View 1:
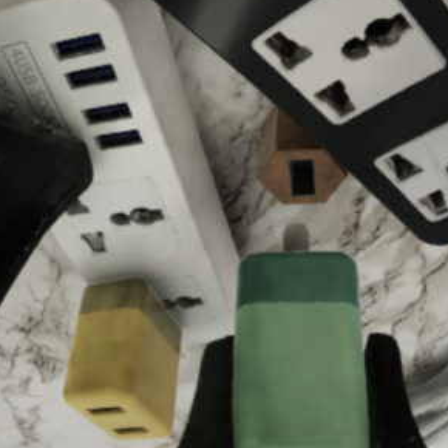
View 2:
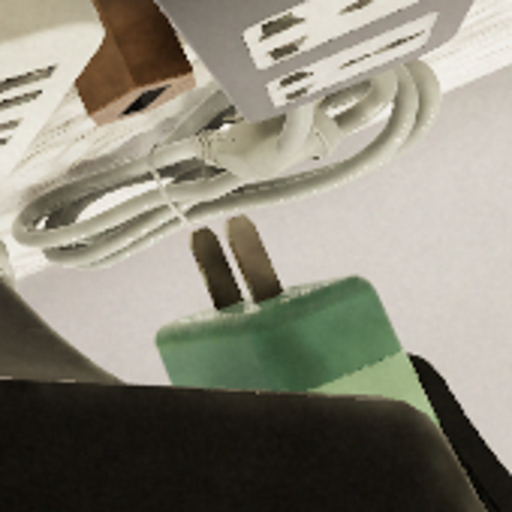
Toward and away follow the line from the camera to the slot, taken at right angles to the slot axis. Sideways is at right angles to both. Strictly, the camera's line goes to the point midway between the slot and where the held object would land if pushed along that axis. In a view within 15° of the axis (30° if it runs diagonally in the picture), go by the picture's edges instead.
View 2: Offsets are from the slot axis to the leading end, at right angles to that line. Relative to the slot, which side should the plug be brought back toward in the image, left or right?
Left
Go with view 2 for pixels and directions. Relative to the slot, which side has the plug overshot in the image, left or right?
Right
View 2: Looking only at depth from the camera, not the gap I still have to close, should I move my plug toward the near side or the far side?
Toward the far side.
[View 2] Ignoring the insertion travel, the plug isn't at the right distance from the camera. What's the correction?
Move it farther from the camera.
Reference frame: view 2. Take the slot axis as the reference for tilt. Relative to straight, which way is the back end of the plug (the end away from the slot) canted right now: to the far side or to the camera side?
Far side
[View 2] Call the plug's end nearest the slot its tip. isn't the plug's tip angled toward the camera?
yes
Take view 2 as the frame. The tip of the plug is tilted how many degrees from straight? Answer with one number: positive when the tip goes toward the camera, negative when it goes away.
+4°
